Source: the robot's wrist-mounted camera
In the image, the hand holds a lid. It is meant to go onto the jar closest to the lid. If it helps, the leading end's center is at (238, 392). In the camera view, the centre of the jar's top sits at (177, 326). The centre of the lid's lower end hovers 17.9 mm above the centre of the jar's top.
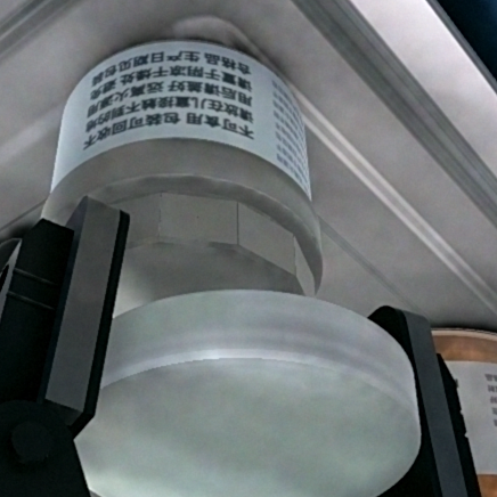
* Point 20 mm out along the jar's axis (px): (174, 430)
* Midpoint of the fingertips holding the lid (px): (236, 302)
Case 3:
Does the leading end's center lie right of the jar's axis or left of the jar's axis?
Right
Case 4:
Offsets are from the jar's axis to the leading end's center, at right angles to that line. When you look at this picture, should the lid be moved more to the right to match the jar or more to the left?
left
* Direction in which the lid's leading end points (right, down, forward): [0.01, -0.82, 0.58]
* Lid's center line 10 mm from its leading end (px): (238, 451)
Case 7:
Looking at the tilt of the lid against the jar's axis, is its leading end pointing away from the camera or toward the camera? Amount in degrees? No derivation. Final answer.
1.2 degrees toward
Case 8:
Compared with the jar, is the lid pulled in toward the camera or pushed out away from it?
Pulled in
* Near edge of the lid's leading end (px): (244, 287)
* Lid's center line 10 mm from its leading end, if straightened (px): (238, 450)
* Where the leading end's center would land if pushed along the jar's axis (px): (236, 298)
